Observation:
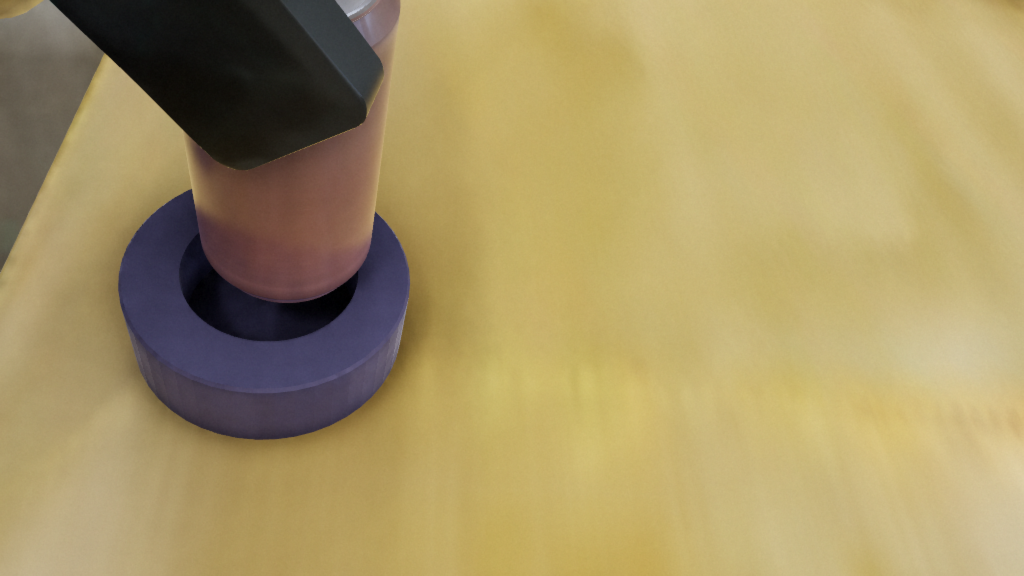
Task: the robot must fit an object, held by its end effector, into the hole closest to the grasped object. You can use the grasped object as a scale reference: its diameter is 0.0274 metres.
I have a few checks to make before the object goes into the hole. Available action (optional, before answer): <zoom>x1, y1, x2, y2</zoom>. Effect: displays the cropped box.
<zoom>130, 80, 510, 460</zoom>
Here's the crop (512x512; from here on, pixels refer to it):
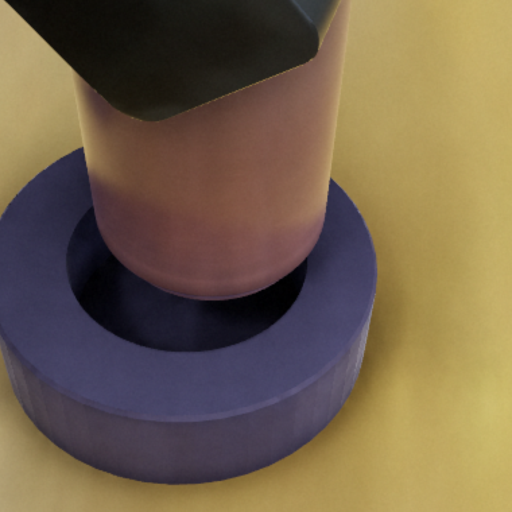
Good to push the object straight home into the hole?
Not yet. Swing the object's top 4° away from the camera, pivoting on its lower end. Move the object 2.8 mm left and 4.7 mm towards the camera. Then slide it straight in.
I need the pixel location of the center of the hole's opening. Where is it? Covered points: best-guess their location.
(190, 255)
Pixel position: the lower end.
(213, 222)
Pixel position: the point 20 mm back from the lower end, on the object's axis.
(211, 115)
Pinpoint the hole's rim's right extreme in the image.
(307, 254)
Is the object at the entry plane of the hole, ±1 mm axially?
yes
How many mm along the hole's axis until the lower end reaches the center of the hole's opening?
1.0 mm
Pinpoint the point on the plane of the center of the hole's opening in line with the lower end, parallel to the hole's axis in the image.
(213, 226)
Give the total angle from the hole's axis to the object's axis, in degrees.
4°
